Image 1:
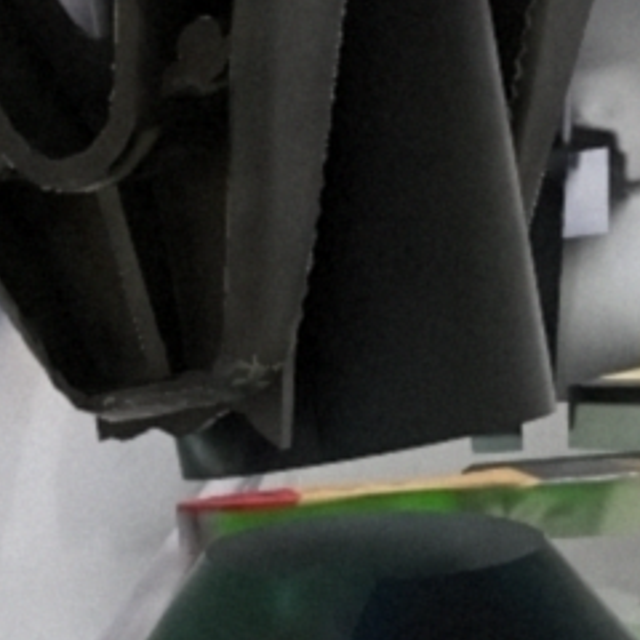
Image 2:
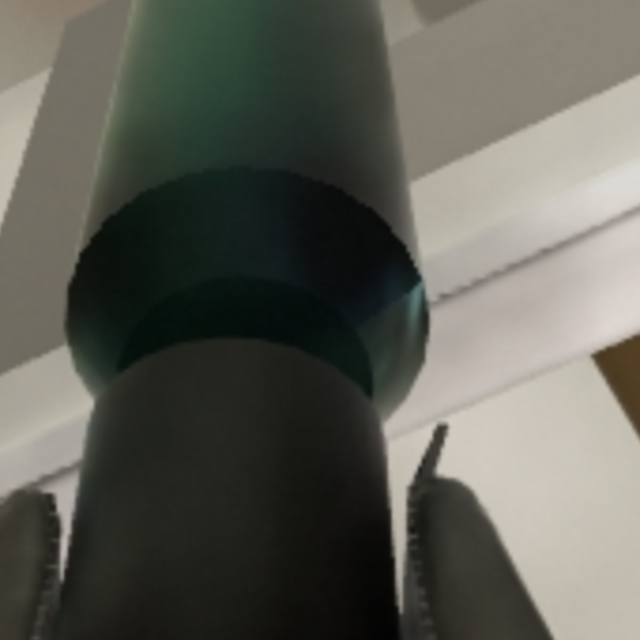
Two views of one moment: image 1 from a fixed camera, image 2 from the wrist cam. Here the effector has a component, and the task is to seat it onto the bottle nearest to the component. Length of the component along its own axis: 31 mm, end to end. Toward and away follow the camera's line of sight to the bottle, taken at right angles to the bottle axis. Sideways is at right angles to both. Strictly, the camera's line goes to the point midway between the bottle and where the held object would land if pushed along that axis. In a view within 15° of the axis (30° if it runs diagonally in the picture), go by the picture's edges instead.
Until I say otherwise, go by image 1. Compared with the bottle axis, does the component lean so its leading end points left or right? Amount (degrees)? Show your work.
Leading end at x=359, y=445
10 mm back along its center line: x=329, y=279
If it were straight, that would be at x=350, y=275
The difference has a component of 21.4 px left
At about 18.27 px/mm, that's 21.4 / 18.27 = 1.2 mm
Its rear end leans asin(1.2 / 10) = 7° that way, so its leading end points right
So: Right, 7°

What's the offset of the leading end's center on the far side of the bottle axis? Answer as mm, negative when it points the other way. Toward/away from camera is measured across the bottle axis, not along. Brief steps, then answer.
Image 1: leading end at x=359, y=445, bottle at x=367, y=541
Image 2: leading end at x=235, y=448, bottle at x=244, y=385
Let g be the gap along the axis, d the offset away from image 1's camera, and s the offset to the right in image 1
s ≈ -0.2 mm
In image 1 it looks 5.8 mm out along the axis: 0.98 g + 0.22 d = 5.8
In image 2 it looks -0.5 mm across the axis (right is positive): -0.85 d - 0.53 s = -0.5
Solving: g = 5.8 mm, d = 0.7 mm
So: 0.7

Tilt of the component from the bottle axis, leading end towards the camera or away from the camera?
Towards
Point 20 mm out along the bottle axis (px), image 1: x=349, y=200
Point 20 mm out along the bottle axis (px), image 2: x=236, y=615
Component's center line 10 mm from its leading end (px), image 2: x=230, y=580
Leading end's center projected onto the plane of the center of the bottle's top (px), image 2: x=237, y=391
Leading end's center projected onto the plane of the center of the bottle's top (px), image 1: x=364, y=539
